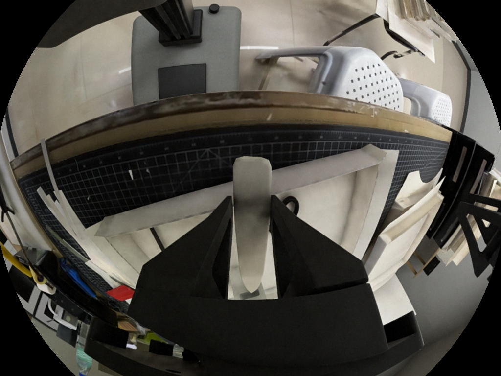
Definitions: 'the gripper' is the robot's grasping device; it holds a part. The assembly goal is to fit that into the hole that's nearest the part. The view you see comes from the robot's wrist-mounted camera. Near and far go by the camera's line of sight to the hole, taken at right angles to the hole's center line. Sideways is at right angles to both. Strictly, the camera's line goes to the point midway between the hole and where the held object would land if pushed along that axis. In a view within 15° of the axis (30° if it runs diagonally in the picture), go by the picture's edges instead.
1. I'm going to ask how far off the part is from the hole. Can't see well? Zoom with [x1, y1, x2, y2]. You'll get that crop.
[200, 230, 300, 330]
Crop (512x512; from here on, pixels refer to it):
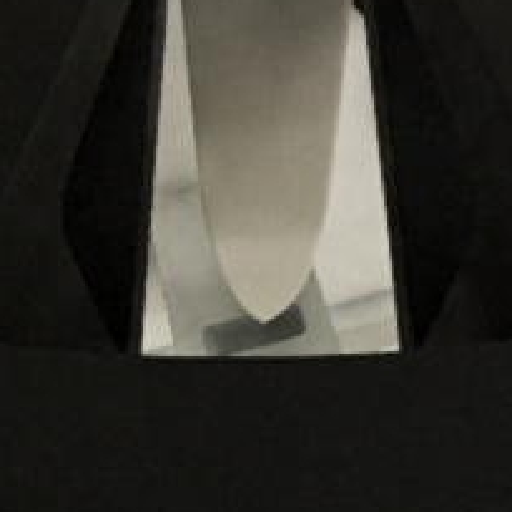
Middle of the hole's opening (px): [253, 331]
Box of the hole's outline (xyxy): [202, 304, 305, 358]
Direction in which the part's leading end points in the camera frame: [0.00, 0.82, 0.57]
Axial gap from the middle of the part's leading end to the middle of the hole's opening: 7.8 mm
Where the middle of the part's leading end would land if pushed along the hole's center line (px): [268, 327]
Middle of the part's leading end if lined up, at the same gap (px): [248, 321]
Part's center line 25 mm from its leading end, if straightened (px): [245, 278]

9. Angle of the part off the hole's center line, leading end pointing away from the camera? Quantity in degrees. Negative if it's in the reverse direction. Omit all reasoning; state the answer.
+4.8

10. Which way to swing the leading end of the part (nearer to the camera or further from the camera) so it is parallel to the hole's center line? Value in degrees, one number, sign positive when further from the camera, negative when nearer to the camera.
-4.8

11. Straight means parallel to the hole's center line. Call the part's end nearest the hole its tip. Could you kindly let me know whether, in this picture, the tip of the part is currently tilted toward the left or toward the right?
The tip is tilted toward the left.

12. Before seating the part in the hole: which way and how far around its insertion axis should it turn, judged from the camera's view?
counterclockwise 20.5°

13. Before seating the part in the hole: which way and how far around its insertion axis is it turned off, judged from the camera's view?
clockwise 20.5°
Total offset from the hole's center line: 4.0 mm
